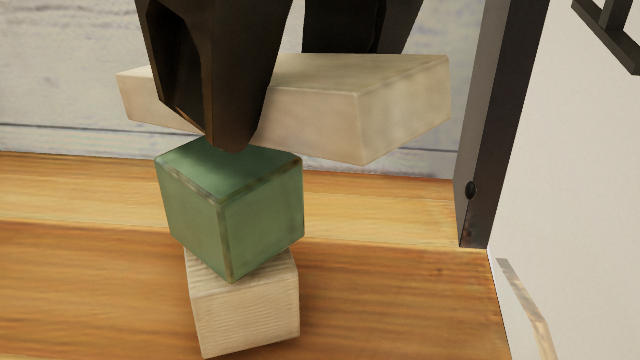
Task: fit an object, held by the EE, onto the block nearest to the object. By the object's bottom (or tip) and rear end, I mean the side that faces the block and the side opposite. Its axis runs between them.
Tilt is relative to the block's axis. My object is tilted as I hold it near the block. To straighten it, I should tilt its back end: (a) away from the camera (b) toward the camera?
b

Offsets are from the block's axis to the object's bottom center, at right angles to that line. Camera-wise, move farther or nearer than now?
Farther

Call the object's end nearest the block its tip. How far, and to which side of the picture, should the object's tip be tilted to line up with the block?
6° to the left

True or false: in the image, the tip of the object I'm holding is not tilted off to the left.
True

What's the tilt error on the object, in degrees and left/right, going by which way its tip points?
6° right

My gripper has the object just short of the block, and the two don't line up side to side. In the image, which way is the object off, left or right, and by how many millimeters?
Right, 10.3 mm
